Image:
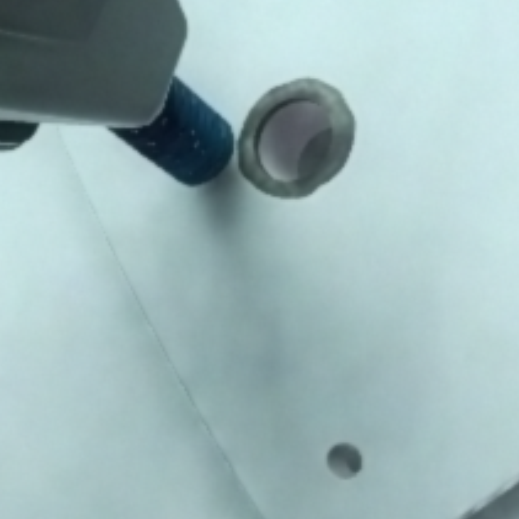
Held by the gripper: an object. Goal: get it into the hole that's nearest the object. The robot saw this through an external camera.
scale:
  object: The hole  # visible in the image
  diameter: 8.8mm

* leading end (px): [203, 151]
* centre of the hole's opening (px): [292, 138]
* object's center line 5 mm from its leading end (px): [176, 130]
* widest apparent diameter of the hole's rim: 87 px
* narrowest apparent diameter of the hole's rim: 74 px
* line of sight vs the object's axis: 42 degrees
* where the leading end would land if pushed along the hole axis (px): [219, 160]
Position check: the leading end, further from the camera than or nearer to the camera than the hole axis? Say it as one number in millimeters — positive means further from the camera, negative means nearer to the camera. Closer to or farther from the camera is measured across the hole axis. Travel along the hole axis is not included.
6
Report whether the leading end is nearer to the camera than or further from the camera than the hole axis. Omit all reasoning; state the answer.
further
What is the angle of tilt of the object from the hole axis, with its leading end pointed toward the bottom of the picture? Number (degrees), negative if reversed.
7
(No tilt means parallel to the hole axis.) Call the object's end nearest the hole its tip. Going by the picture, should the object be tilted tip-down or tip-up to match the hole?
tip-up
